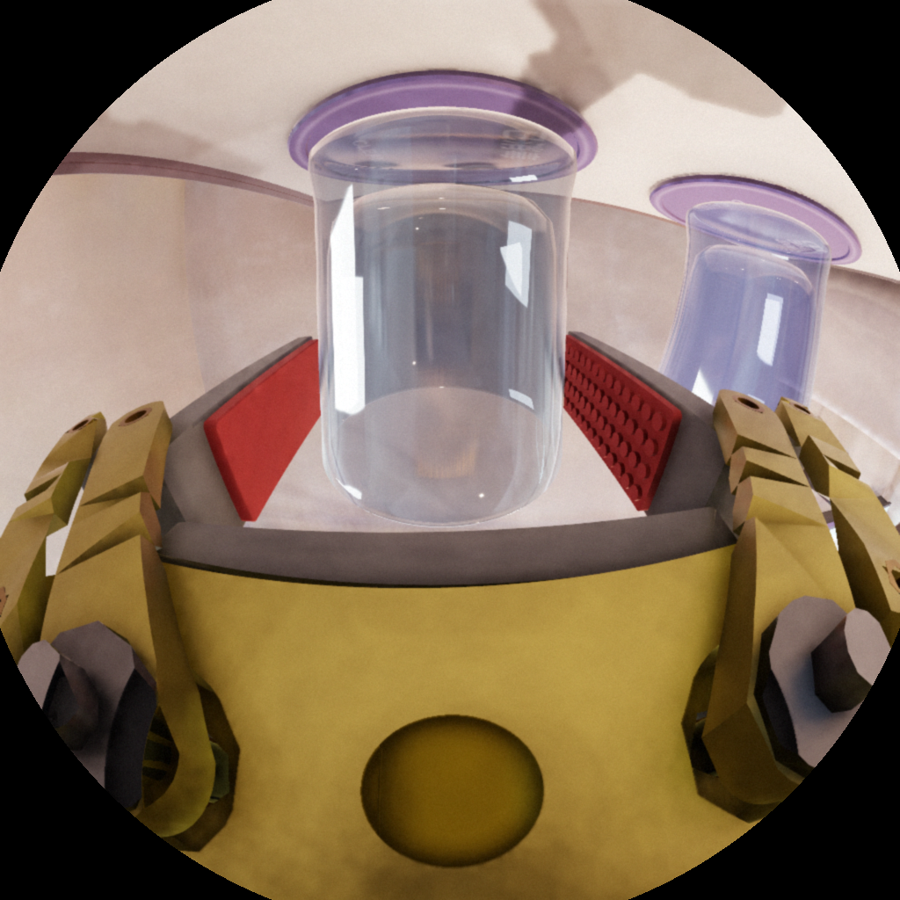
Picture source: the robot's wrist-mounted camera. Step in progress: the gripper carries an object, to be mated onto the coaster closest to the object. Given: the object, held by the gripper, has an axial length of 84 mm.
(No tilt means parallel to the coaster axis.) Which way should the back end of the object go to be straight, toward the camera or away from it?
Toward the camera, by 6°.
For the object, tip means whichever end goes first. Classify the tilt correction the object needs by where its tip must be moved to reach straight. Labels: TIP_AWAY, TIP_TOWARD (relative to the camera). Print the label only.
TIP_AWAY
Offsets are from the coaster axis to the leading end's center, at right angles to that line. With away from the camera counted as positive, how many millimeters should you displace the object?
20.3 mm
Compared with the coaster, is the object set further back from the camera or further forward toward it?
Further forward
